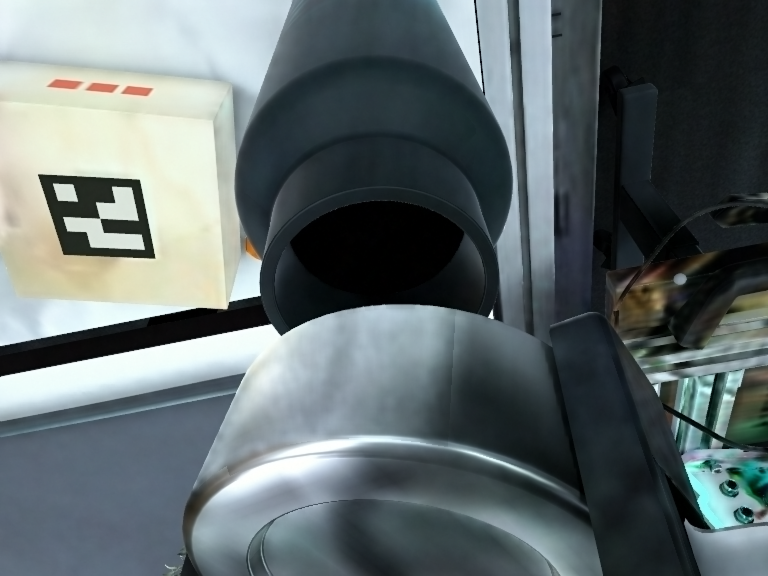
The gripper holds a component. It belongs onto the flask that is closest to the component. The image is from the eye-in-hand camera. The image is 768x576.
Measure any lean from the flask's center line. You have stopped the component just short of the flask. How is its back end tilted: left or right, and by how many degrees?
Left, 10°
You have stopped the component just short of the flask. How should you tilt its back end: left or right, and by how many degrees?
Right, 10°
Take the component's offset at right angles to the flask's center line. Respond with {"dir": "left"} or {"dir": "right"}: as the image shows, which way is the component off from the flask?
{"dir": "right"}
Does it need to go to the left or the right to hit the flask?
left
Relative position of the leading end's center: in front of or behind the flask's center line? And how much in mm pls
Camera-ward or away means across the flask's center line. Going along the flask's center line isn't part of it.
Behind, 0.5 mm
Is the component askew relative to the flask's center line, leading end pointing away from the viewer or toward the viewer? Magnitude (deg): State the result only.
Away, 2°
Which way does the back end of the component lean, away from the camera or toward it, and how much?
Toward the camera, 2 degrees.
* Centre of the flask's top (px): (380, 293)
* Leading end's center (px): (417, 446)
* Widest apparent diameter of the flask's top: 241 px
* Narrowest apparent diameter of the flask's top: 188 px
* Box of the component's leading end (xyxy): [237, 300, 613, 545]
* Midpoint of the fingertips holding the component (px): (415, 399)
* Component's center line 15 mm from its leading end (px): (407, 538)
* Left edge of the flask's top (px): (260, 303)
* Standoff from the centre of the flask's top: 37.0 mm
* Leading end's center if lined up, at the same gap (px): (390, 446)
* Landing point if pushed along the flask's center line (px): (401, 293)
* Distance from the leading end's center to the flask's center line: 4.2 mm
